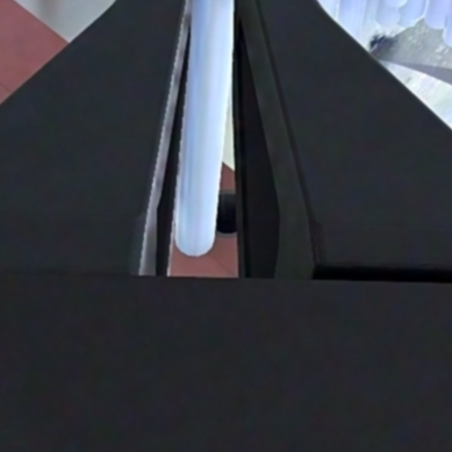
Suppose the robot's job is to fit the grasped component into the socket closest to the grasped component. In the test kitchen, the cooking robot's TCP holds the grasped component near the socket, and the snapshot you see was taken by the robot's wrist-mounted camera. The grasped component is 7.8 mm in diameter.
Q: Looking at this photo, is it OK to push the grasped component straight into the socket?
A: Not yet. Tilt the grasped component's rear end 5 deg left and 5 deg to the near side, pivoting on its leading end. Move the grasped component 7.1 mm right and 6.6 mm to the far side. Then guide it straight in.
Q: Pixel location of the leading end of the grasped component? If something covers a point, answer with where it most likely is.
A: (194, 239)
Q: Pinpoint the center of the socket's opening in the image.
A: (228, 213)
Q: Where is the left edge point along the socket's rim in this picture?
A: (205, 215)
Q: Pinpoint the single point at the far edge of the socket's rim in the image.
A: (226, 193)
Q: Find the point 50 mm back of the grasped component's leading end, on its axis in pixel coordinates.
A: (204, 91)
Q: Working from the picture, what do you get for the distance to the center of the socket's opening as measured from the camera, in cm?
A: 23.3 cm
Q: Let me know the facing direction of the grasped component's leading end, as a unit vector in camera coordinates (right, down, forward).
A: [-0.08, 0.64, 0.77]
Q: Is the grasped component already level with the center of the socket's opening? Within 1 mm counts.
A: no
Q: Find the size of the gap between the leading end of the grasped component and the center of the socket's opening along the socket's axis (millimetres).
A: 3.4 mm
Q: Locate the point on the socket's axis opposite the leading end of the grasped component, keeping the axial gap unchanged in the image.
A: (227, 206)
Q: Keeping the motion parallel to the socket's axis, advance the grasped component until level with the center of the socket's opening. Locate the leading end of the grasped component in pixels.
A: (195, 246)
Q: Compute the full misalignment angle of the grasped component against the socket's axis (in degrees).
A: 7 deg
